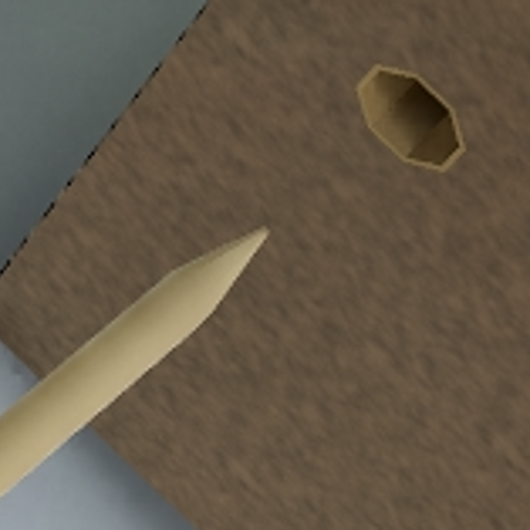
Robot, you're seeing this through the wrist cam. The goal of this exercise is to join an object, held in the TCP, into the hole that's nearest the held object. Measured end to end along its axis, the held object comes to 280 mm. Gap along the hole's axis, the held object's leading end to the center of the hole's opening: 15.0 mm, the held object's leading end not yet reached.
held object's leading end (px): (264, 231)
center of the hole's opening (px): (410, 118)
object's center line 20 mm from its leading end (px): (130, 345)
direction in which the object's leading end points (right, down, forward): [0.58, -0.51, 0.63]
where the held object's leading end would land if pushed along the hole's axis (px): (389, 103)

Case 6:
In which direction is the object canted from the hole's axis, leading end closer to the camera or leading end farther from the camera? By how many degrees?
22° farther

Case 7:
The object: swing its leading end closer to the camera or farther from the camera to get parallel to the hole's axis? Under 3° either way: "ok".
closer

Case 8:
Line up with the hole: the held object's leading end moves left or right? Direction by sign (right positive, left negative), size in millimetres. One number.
2

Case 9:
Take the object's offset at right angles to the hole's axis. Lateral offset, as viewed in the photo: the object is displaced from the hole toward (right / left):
Left
